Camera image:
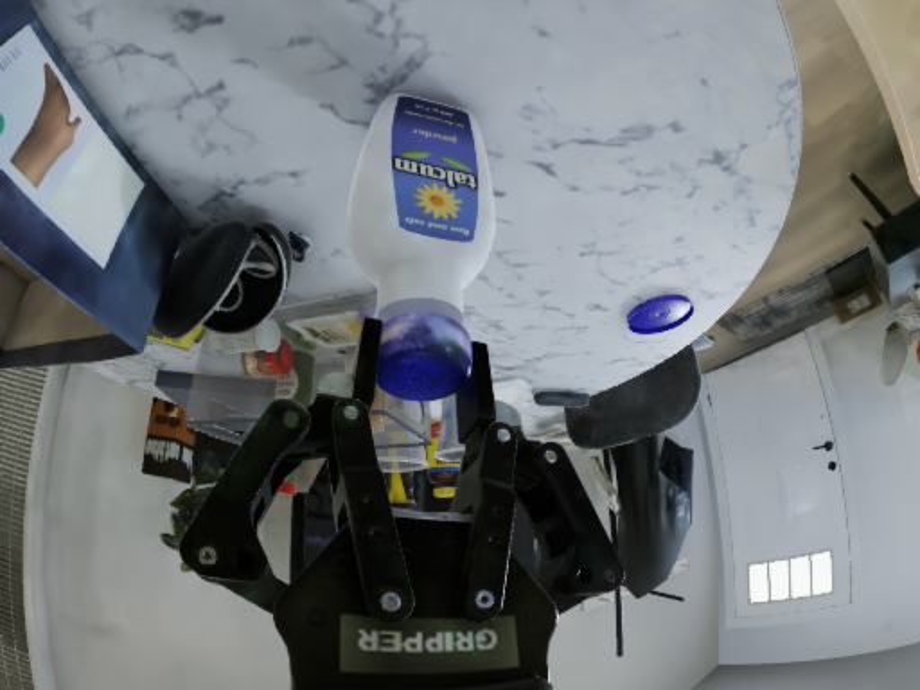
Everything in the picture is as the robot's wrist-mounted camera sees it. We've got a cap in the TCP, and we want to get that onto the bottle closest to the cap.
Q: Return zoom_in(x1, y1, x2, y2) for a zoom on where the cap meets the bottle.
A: zoom_in(320, 260, 500, 440)
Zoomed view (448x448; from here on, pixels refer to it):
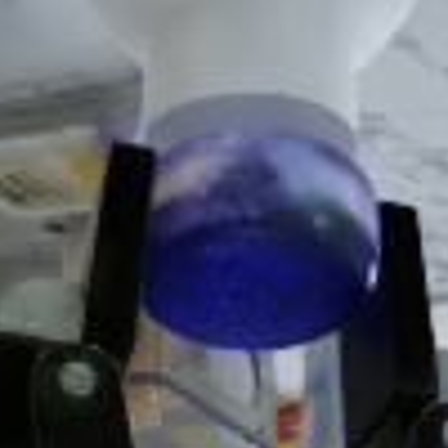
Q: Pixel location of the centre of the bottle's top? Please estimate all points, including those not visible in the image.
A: (248, 150)
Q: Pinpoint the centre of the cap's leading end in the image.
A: (253, 210)
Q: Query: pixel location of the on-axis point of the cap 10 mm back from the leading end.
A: (252, 260)
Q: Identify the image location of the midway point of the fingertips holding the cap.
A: (253, 203)
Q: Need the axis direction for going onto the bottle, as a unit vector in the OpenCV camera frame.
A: [-0.04, -0.91, 0.42]
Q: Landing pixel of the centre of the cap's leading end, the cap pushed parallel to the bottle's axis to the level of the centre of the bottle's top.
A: (253, 152)
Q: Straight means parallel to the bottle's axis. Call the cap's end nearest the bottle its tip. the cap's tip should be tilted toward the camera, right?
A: yes
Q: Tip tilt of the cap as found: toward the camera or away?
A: As found, the tip is tilted 14° away from the camera.
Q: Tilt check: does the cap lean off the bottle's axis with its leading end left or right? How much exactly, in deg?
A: Right, 1°
